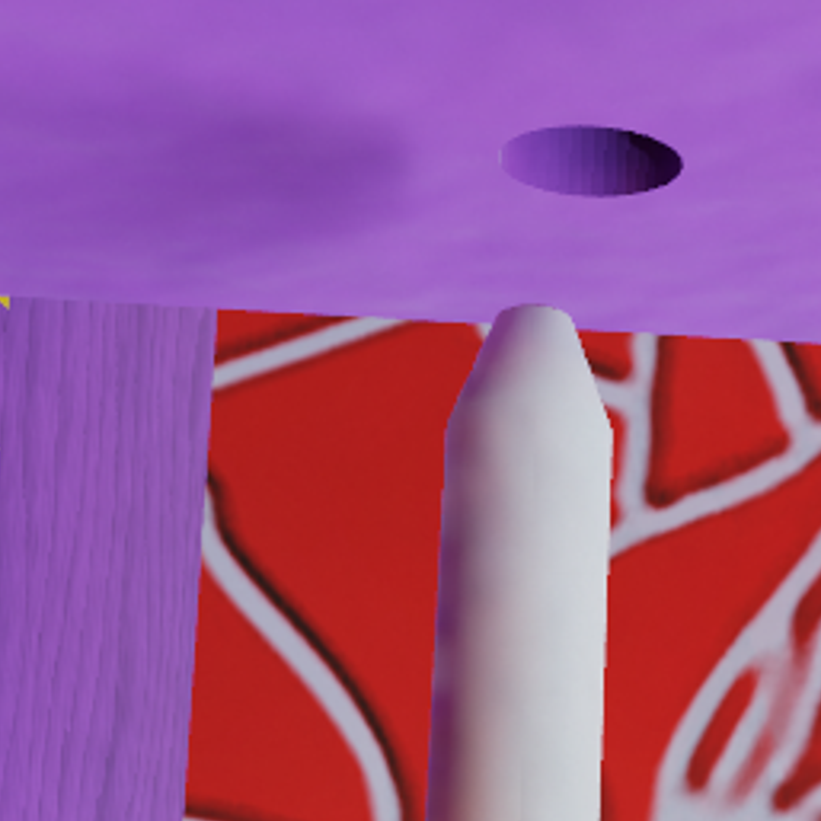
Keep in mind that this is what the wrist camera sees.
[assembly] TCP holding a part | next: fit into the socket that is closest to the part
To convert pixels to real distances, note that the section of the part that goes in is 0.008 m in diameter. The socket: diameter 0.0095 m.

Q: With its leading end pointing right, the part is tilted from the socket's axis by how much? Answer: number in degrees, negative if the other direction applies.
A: 0

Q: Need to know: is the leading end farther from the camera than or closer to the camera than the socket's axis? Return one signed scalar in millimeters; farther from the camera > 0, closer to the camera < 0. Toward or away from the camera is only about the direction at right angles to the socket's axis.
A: -4.0

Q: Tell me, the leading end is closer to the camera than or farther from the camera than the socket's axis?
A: closer

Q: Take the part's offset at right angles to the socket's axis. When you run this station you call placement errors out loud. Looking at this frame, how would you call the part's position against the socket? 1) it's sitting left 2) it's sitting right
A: 1

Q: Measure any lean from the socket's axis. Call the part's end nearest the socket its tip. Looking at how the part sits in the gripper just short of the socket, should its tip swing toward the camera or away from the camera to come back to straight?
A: Its tip should swing 7° toward the camera.

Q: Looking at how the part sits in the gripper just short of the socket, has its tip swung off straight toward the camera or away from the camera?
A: Its tip has swung 7° away from the camera.
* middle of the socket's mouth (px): (590, 162)
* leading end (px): (533, 316)
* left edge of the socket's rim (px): (497, 157)
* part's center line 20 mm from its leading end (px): (516, 712)
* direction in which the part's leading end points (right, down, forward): [0.04, -0.97, 0.24]
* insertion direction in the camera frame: [0.05, -0.99, 0.12]
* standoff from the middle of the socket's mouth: 9.5 mm
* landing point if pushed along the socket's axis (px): (543, 129)
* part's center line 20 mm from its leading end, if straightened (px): (513, 723)
